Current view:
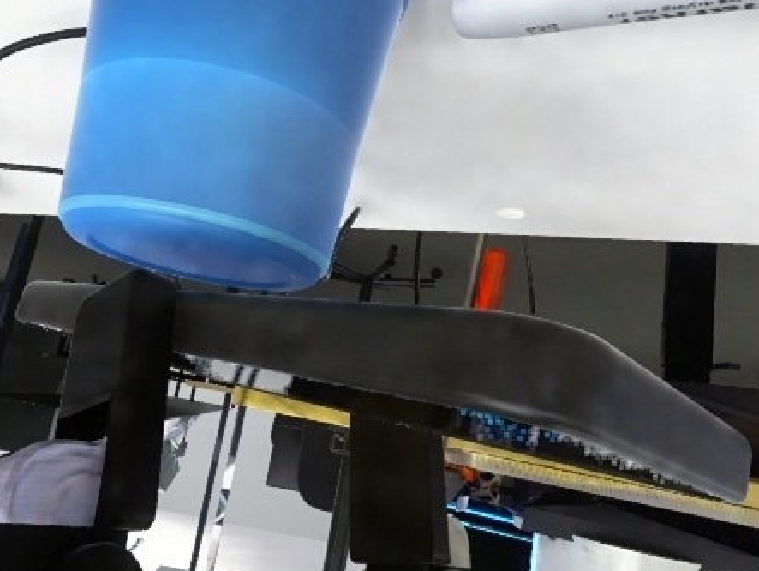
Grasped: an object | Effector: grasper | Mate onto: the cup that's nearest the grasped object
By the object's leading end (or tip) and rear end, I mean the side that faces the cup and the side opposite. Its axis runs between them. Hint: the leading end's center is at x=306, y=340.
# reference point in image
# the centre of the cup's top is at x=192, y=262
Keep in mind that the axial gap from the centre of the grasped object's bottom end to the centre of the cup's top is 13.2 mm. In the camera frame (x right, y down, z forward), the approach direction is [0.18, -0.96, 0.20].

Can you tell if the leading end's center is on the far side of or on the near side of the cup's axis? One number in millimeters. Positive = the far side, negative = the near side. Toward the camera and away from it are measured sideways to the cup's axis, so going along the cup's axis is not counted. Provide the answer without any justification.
-13.5
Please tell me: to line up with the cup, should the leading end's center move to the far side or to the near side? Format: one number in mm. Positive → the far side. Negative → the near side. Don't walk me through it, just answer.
13.5
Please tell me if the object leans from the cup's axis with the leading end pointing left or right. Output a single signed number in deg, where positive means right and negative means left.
5
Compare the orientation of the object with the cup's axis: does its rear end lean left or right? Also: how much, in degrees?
5° left
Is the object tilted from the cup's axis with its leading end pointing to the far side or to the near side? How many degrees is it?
1° to the far side
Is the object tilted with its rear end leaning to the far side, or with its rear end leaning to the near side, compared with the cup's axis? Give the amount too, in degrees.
1° to the near side
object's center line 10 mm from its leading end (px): x=292, y=391
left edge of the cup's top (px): x=65, y=236
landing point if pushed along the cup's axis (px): x=318, y=275
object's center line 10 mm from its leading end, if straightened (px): x=296, y=392
